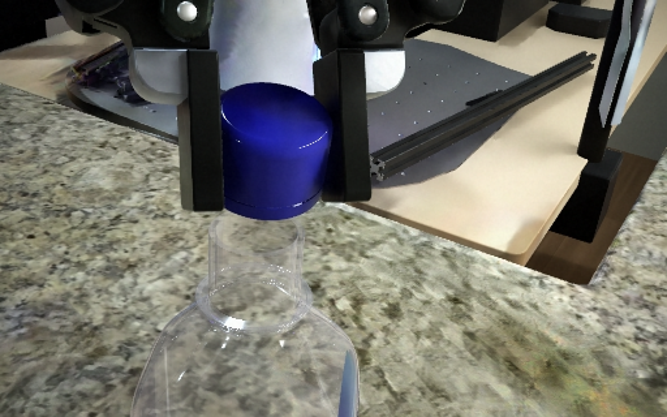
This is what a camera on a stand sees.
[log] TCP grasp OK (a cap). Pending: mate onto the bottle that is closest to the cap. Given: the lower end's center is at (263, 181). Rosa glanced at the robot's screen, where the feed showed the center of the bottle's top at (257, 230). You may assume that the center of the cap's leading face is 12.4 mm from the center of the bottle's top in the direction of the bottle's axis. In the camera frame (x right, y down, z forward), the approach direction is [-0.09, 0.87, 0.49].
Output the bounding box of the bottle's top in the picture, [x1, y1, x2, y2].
[208, 207, 304, 256]
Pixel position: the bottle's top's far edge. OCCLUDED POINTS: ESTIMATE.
(258, 206)
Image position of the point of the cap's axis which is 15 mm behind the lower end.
(269, 134)
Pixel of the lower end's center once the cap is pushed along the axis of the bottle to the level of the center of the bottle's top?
(261, 221)
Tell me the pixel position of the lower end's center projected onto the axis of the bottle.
(258, 189)
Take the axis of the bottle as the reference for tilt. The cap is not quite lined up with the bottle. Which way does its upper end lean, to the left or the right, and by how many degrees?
To the right, 4°
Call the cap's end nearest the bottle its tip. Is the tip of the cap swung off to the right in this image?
No.
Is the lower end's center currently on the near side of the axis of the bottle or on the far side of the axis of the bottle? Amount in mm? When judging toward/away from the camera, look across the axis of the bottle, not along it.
4.6 mm to the far side
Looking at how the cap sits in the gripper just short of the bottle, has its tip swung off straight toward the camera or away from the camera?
Its tip has swung 12° away from the camera.
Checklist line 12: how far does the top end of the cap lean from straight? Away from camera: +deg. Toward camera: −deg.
-12°
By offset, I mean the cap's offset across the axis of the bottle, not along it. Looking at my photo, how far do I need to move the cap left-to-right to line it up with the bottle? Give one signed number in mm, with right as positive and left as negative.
-1.0 mm
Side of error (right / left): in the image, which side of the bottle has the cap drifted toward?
Right
